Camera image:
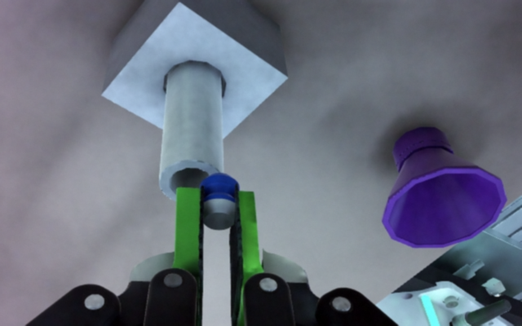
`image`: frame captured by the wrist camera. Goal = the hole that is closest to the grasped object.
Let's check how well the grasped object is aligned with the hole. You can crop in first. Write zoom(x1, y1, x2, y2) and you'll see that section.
zoom(90, 80, 280, 270)
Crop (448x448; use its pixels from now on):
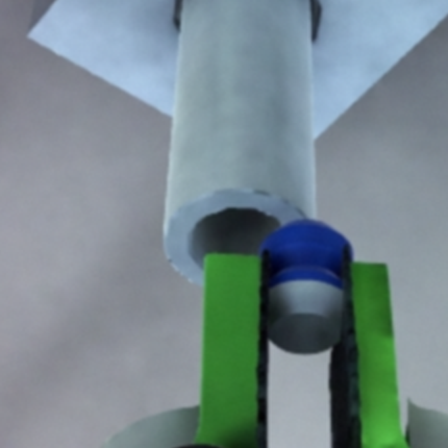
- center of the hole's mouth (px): [240, 244]
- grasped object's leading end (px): [306, 241]
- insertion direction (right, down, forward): [-0.06, -0.70, 0.71]
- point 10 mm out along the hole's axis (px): [239, 297]
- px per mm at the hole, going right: 7.0
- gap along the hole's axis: 4.5 mm
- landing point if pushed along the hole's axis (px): [306, 218]
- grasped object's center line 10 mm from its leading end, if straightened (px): [307, 294]
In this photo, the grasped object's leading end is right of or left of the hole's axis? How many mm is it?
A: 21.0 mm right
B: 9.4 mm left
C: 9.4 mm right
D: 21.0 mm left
C
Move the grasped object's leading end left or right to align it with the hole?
left
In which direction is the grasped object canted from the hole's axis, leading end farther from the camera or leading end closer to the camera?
closer
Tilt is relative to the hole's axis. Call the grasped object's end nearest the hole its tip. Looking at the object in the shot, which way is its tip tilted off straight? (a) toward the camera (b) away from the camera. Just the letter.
a
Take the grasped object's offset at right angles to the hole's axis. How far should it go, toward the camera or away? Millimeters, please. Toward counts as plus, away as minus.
-5.4 mm
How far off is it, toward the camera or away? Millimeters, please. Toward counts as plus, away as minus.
+5.4 mm
